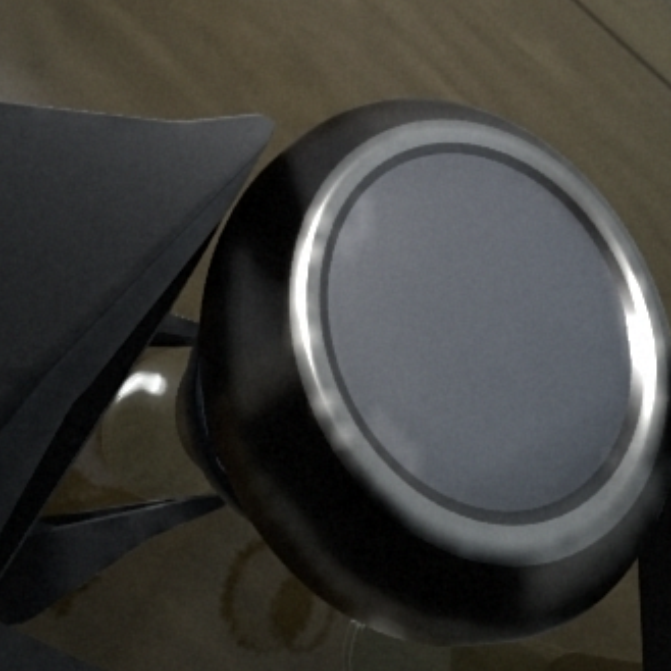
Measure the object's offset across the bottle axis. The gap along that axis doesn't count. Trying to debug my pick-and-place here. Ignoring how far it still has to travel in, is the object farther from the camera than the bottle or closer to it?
Closer

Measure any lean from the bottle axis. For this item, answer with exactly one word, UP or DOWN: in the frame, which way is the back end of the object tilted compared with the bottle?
UP

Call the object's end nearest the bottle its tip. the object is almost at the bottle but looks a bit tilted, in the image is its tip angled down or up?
its tip is angled down.

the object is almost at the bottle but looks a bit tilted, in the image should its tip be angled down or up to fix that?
its tip should be angled up.
